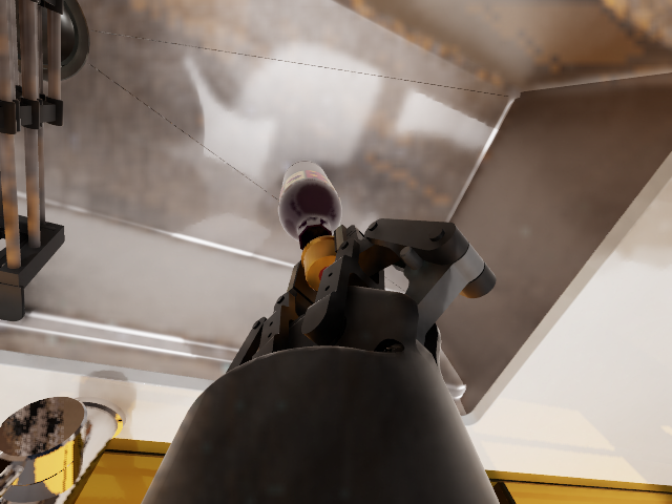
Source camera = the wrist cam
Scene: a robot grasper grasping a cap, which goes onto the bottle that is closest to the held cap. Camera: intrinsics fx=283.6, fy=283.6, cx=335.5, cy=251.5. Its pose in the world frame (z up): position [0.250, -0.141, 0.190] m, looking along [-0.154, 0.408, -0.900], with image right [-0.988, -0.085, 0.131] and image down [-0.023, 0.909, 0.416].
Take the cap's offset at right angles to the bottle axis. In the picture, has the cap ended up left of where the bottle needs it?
No
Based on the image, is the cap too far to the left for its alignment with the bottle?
No
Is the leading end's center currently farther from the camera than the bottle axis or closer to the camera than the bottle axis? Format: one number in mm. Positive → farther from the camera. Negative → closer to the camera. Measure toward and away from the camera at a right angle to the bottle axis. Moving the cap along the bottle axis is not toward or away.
+2.6
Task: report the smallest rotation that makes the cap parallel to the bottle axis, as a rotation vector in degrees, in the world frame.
[7, 2, 0]
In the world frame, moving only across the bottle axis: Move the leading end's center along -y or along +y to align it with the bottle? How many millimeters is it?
-y, 1.3 mm
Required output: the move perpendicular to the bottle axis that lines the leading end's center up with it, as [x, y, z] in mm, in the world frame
[5.2, -1.3, 0.0]
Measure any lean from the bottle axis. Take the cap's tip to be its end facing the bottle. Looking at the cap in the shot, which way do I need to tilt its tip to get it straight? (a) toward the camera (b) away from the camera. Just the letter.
b
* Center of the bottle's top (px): [315, 240]
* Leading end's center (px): [326, 257]
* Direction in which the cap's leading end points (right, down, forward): [-0.15, -0.52, 0.84]
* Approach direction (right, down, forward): [-0.13, -0.42, 0.90]
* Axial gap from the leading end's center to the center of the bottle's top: 26.4 mm
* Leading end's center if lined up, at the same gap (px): [318, 255]
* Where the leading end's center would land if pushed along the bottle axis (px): [322, 242]
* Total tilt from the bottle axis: 7.2 degrees
